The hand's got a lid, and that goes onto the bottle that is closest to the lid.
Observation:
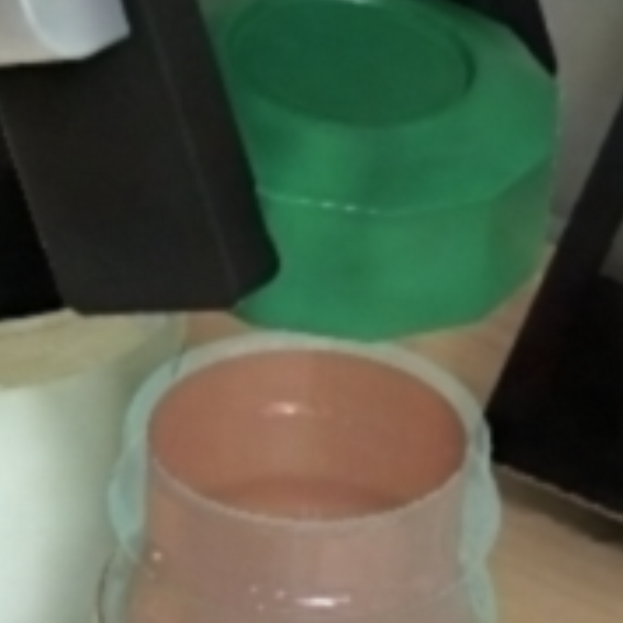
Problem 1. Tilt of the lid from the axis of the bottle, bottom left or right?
Left

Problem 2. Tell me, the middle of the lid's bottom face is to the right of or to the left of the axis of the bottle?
Right

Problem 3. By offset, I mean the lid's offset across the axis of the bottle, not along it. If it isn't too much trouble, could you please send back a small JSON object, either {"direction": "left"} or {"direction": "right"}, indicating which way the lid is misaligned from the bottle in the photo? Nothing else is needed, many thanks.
{"direction": "right"}

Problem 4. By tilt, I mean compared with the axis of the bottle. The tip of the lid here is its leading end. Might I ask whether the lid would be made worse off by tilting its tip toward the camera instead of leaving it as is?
No

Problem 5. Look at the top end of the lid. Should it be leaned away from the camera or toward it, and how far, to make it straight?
Away from the camera, 2.3 degrees

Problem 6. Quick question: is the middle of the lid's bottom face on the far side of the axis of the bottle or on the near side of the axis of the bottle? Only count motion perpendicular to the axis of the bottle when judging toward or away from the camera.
Near side
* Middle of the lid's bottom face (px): (327, 213)
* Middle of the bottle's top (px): (307, 427)
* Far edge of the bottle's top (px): (312, 327)
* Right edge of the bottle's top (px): (492, 435)
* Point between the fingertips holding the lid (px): (324, 212)
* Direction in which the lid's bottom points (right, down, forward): [-0.11, 0.82, 0.56]
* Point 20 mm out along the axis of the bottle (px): (315, 248)
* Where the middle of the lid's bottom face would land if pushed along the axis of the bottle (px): (316, 440)
